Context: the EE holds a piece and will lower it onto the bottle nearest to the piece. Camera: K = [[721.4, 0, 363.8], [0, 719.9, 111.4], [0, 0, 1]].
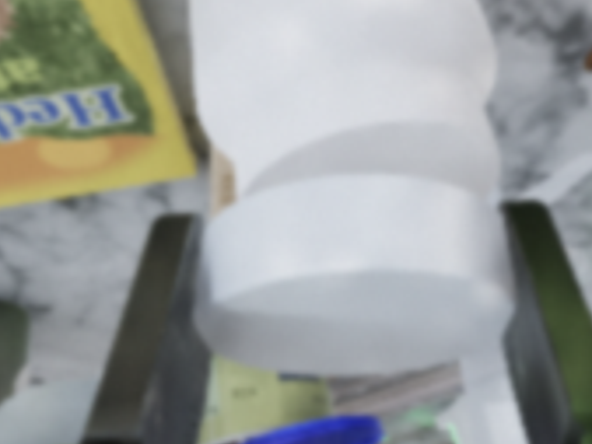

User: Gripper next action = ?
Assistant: Tilt the piece's tail end 8° to the right, pivoting on its leading end. Move the piece 4 mm to the right and 4 mm toward the viewer. Then slide it straight on.
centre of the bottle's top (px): x=372, y=197
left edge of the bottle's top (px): x=241, y=225
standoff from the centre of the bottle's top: 6 mm
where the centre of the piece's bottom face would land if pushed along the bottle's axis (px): x=348, y=214
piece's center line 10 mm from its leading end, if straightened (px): x=367, y=311
